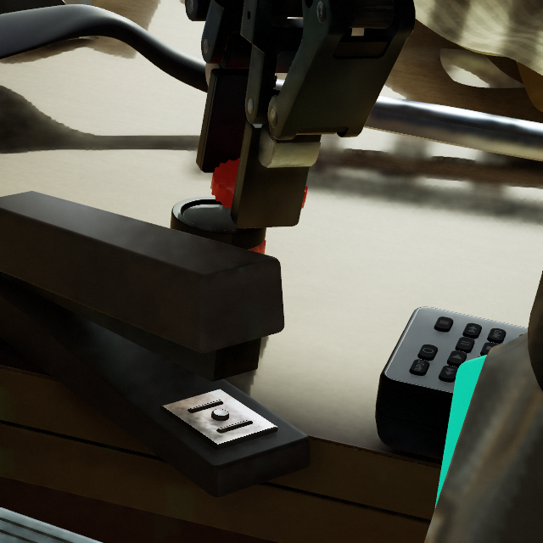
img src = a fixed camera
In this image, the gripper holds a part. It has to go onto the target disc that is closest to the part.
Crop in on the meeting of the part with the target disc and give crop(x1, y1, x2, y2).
crop(160, 60, 470, 370)
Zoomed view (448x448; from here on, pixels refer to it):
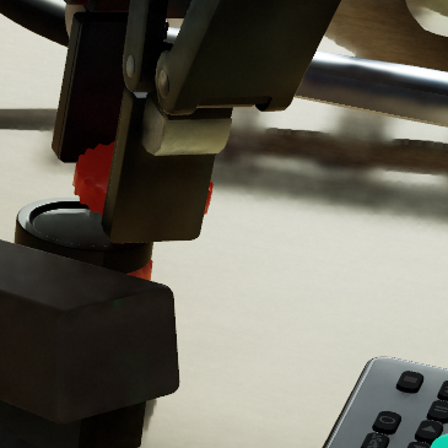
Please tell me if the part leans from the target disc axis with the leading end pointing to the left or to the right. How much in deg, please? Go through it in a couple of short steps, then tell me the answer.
Leading end at (140, 197)
10 mm back along its center line: (147, 159)
If it were straight, that would be at (145, 156)
The difference has a component of 2.1 px to the right
At about 4.37 px/mm, that's 2.1 / 4.37 = 0.5 mm
Its top leans asin(0.5 / 10) = 3° that way, so its leading end points to the left
Final answer: Left, 3 deg
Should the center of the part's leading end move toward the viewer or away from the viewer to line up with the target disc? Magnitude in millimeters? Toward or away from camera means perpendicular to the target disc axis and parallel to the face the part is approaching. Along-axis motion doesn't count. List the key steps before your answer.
Leading end at (140, 197), target disc at (85, 223)
Gap along the axis ≈ 5.7 mm
Pushed straight on, it lands at (138, 220)
Its miss has a component of 8.9 px away from the viewer
Scale that way ≈ 1.63 px/mm
Offset = 8.9 / 1.63 = 5.5 mm
Final answer: Toward, 5.5 mm
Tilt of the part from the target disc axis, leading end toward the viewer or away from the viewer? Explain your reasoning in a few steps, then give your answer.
If it were straight, the part would be seen about 68° from end-on
It's seen about 62° from end-on
Its top leans 68 - 62 = 6° toward the viewer, so its leading end points away from the viewer
Final answer: Away
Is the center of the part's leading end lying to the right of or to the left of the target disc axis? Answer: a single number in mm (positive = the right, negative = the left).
11.9
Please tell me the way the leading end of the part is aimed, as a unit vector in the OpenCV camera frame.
[-0.15, 0.85, 0.50]
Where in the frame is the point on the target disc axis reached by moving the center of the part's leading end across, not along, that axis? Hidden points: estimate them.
(88, 200)
